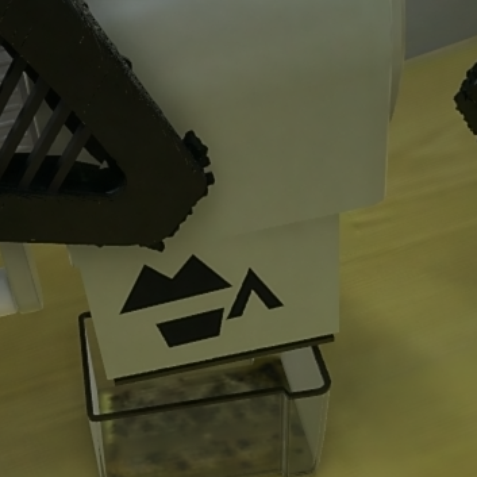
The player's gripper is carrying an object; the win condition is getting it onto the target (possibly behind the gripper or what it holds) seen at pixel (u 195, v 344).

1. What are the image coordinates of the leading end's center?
(205, 297)
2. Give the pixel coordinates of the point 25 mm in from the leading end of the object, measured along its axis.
(192, 199)
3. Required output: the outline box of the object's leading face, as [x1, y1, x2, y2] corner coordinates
[94, 219, 339, 387]
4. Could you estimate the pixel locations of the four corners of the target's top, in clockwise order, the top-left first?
(76, 307), (291, 269), (336, 388), (87, 429)
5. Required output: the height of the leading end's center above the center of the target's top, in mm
15.8
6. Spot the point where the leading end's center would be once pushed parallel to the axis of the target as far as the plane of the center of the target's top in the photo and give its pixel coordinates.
(209, 352)
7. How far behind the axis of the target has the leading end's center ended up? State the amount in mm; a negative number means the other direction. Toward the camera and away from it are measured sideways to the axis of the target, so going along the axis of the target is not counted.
-3.3
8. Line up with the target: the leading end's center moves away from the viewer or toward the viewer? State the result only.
away
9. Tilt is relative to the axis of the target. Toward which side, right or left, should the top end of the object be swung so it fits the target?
right
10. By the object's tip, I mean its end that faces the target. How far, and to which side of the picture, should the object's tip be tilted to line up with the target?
3° to the left
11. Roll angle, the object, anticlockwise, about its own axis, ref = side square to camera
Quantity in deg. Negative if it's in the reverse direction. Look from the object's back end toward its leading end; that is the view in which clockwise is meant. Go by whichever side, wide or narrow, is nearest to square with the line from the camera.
4
